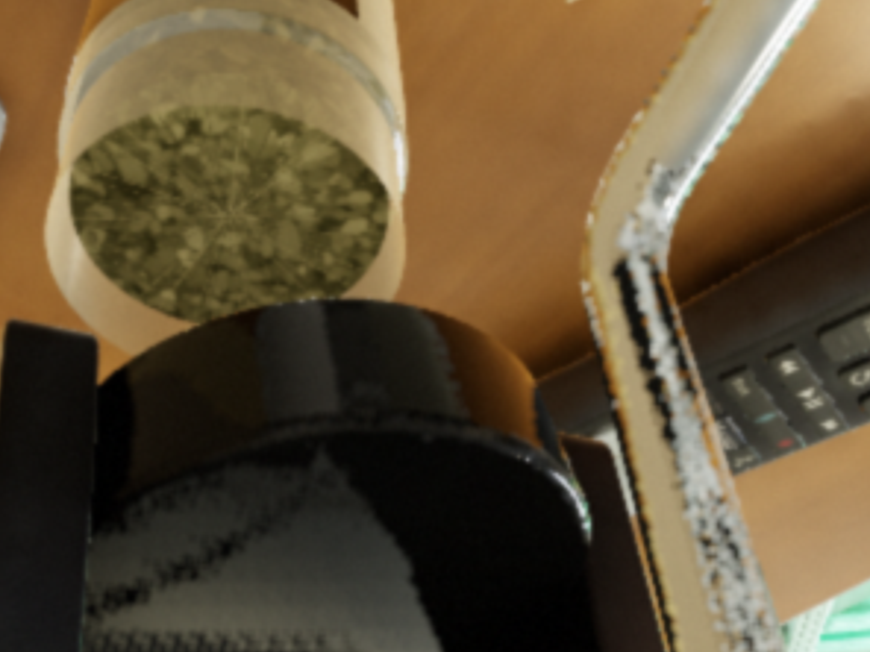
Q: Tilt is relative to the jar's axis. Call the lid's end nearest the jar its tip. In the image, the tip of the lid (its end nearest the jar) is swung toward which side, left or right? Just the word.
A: left

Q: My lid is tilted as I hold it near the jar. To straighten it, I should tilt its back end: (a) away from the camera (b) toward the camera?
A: a

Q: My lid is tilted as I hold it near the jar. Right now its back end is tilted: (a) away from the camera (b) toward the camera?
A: b

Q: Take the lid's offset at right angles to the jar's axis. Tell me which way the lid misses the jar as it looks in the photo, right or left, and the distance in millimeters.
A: Right, 8.5 millimeters

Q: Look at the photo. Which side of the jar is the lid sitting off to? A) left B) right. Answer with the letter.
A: B

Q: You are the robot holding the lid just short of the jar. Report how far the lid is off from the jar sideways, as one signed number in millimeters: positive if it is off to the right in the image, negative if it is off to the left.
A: +8.5 mm
